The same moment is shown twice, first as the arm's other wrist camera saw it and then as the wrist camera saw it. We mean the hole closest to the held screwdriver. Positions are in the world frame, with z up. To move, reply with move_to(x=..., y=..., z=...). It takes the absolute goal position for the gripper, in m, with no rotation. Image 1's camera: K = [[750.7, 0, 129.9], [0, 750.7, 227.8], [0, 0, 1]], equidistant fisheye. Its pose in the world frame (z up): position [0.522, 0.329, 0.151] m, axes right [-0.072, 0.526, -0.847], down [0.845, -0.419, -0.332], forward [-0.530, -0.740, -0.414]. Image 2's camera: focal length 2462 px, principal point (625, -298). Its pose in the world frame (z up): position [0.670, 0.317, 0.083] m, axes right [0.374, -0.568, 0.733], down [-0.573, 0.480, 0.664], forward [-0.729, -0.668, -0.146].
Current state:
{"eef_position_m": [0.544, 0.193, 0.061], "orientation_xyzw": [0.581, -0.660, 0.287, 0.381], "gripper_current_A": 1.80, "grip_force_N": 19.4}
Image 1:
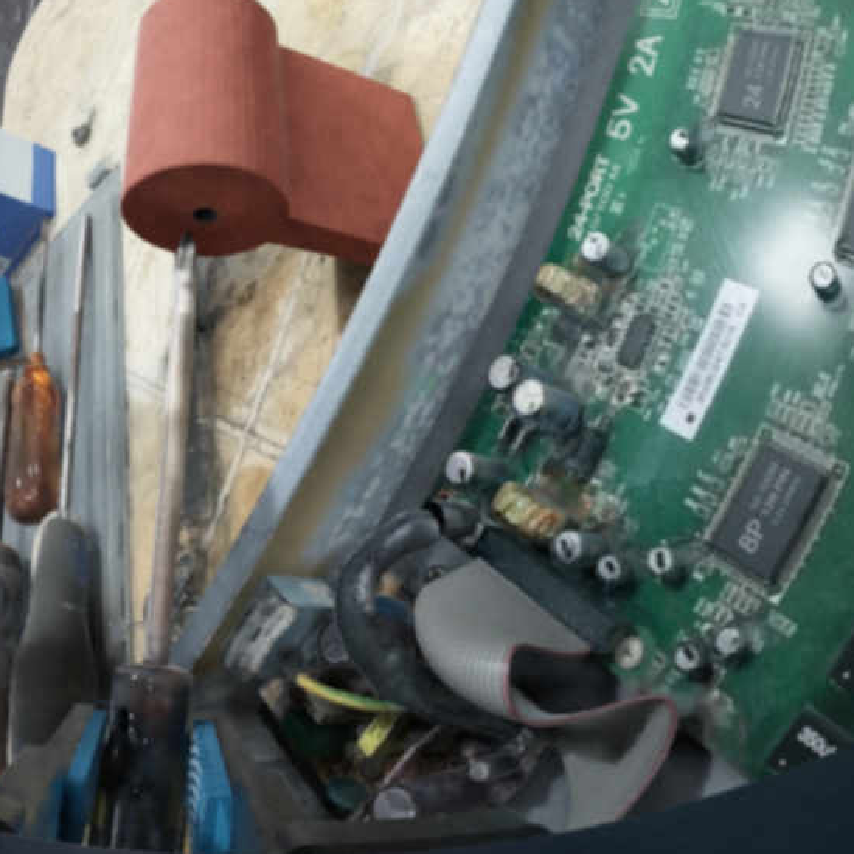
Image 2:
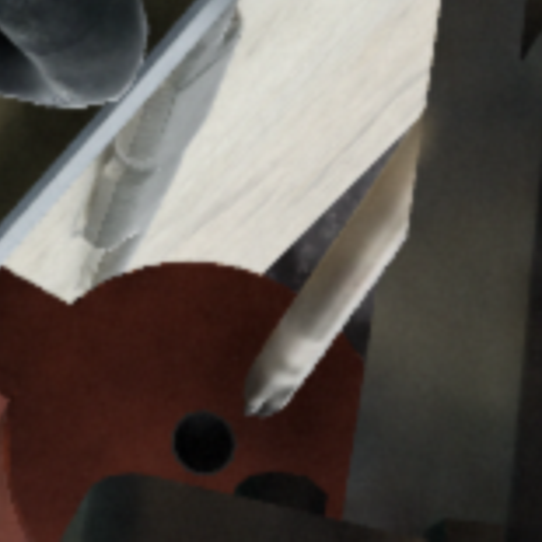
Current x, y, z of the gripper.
[0.544, 0.193, 0.061]
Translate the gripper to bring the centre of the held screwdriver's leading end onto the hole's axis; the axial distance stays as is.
move_to(x=0.544, y=0.198, z=0.060)
